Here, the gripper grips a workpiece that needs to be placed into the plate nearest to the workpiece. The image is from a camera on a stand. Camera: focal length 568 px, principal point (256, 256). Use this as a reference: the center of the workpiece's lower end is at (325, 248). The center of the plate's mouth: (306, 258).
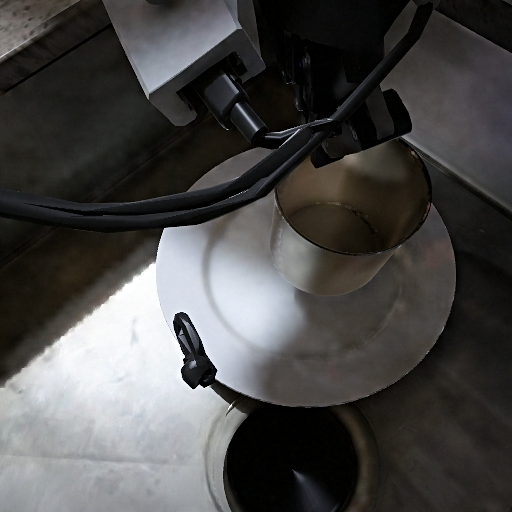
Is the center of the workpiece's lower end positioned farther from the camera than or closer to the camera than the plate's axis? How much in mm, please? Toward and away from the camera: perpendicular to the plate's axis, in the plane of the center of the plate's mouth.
3 mm farther
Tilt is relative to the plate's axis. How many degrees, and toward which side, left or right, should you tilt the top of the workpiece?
7.2 degrees, left
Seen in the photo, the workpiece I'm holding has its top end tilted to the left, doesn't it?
No
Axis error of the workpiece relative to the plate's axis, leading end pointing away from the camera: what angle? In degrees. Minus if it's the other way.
-1.3
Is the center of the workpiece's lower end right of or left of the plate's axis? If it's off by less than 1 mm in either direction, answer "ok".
Right
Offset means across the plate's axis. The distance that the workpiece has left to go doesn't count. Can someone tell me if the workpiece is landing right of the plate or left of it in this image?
It's landing right of it.
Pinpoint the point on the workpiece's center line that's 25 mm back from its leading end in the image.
(331, 230)
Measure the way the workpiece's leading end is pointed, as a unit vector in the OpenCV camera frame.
[-0.06, 0.48, 0.87]
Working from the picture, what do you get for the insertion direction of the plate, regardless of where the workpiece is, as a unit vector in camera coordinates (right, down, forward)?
[0.06, 0.48, 0.88]
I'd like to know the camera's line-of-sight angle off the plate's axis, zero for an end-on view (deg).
28.2
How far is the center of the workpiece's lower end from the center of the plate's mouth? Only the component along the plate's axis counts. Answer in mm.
13 mm
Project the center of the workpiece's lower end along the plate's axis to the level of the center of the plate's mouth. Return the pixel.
(324, 256)
